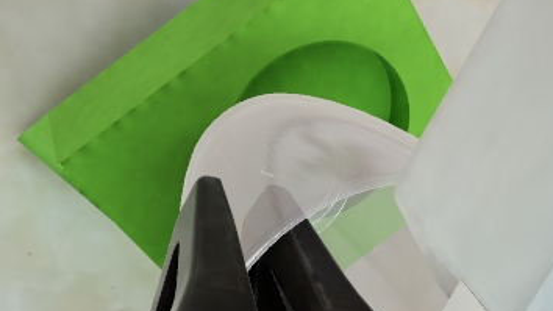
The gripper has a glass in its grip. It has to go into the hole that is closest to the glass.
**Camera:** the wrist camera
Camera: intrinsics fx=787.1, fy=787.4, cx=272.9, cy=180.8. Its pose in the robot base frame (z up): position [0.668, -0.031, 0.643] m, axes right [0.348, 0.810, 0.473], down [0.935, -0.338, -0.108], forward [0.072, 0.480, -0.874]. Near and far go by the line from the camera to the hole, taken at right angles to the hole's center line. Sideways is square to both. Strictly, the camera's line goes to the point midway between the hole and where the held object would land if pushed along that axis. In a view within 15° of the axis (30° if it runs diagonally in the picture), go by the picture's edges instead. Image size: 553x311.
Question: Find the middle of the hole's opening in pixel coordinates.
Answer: [320, 135]
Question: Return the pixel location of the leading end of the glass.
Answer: [270, 172]
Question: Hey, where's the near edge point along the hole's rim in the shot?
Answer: [267, 64]
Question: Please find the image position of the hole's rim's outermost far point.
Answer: [365, 198]
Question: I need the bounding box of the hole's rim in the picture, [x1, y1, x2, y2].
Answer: [224, 41, 409, 221]
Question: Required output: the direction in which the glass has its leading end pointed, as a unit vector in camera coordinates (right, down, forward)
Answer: [-0.28, -0.43, 0.86]
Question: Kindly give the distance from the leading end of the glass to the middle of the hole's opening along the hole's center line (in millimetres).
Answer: 5.4 mm
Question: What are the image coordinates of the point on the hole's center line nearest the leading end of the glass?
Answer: [326, 143]
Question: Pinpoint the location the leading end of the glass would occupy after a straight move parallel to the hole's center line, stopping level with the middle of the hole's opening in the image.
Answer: [264, 164]
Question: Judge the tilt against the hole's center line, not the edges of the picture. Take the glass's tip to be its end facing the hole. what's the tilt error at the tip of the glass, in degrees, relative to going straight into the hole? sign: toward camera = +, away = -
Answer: -3°
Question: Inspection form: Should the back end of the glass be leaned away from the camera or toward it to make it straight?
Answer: The back end should be leaned 3° away from the camera.
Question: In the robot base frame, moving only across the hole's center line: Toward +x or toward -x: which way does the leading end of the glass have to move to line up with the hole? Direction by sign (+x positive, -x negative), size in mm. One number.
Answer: -2.1
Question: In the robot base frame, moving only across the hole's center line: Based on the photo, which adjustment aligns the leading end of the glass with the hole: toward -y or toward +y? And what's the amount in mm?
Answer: +y, 16.5 mm
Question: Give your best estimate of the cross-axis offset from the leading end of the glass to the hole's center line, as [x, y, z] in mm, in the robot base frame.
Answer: [-2.1, 16.5, 7.3]
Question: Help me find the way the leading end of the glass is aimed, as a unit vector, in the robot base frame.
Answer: [-0.43, 0.33, -0.84]
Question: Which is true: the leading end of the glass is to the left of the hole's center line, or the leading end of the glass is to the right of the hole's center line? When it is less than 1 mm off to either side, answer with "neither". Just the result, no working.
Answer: Left
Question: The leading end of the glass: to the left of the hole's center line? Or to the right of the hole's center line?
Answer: Left
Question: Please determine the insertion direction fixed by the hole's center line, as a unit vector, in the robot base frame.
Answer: [-0.48, 0.30, -0.82]
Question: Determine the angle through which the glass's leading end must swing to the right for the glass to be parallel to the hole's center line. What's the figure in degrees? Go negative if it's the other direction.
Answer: 0
